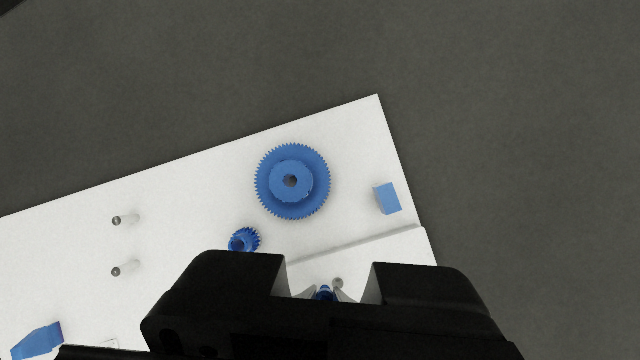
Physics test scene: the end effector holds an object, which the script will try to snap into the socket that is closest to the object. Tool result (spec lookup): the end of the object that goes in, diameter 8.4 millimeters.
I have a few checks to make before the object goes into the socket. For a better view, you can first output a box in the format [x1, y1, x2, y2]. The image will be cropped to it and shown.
[270, 250, 370, 350]
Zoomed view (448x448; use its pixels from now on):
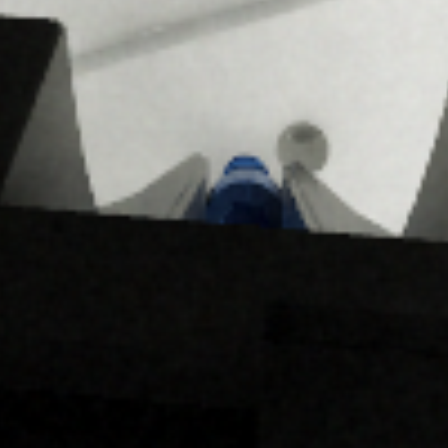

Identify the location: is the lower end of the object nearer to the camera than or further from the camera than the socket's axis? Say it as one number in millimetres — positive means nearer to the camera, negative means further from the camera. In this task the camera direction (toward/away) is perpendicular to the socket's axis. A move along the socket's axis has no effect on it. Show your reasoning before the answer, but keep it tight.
Leading end at (245, 179), socket at (302, 149)
Gap along the axis ≈ 2.8 mm
Pushed straight in, it lands at (246, 172)
Its miss has a component of 24.9 px further from the camera
Scale that way ≈ 5.95 px/mm
Offset = 24.9 / 5.95 = 4.2 mm
So: -4.2

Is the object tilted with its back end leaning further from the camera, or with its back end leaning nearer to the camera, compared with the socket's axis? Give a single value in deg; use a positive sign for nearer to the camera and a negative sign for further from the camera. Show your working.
If it were straight, the object would be seen about 24° from end-on
It's seen about 12° from end-on
Its back end leans 24 - 12 = 12° nearer to the camera, so its leading end points further from the camera
So: 12

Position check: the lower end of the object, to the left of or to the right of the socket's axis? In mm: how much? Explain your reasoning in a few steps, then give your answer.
Leading end at (245, 179), socket at (302, 149)
Gap along the axis ≈ 2.8 mm
Pushed straight in, it lands at (246, 172)
Its miss has a component of 55.7 px to the left
Scale that way ≈ 5.88 px/mm
Offset = 55.7 / 5.88 = 9.5 mm
So: 9.5 mm left
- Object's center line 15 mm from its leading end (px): (244, 202)
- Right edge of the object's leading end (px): (270, 180)
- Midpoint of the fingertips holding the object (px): (240, 183)
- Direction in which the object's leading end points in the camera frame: [0.04, 0.24, 0.97]
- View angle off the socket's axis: 22 degrees
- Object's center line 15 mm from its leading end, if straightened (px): (242, 223)
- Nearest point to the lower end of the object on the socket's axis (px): (302, 156)
